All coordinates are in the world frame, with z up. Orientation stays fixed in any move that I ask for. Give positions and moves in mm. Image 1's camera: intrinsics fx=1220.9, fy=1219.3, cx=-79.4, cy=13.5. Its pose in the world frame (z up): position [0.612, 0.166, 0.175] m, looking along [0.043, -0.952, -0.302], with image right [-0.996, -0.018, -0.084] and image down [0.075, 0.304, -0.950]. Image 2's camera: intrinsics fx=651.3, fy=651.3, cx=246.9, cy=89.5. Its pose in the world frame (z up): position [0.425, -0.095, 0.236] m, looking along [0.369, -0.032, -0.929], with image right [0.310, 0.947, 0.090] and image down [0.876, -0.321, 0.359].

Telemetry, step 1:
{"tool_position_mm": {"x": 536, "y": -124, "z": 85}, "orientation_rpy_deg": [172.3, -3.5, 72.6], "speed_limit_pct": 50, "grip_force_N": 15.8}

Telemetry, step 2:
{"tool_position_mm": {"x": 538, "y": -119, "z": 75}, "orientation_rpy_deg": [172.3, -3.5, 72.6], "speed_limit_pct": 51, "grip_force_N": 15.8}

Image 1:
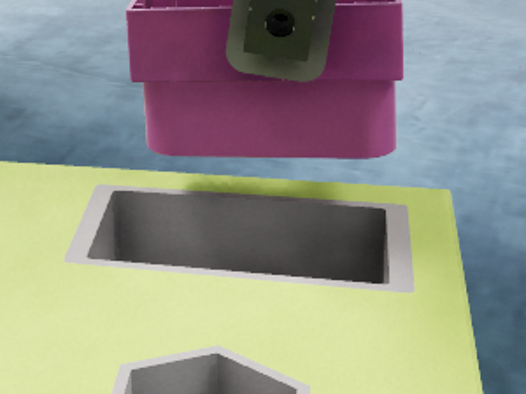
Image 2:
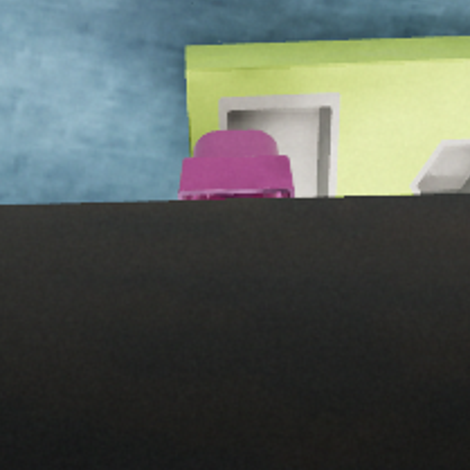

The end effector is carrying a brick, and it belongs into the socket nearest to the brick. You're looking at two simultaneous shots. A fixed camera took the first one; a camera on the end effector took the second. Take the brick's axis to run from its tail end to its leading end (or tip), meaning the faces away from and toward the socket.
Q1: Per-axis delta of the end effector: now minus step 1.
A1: {"x": 2, "y": 5, "z": -10}

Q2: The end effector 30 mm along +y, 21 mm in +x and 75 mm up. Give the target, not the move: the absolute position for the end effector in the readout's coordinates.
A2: {"x": 559, "y": -89, "z": 150}

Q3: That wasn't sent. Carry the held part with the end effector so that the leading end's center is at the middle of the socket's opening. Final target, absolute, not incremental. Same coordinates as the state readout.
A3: {"x": 549, "y": -105, "z": 57}

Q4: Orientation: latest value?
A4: [172.3, -3.5, 72.6]
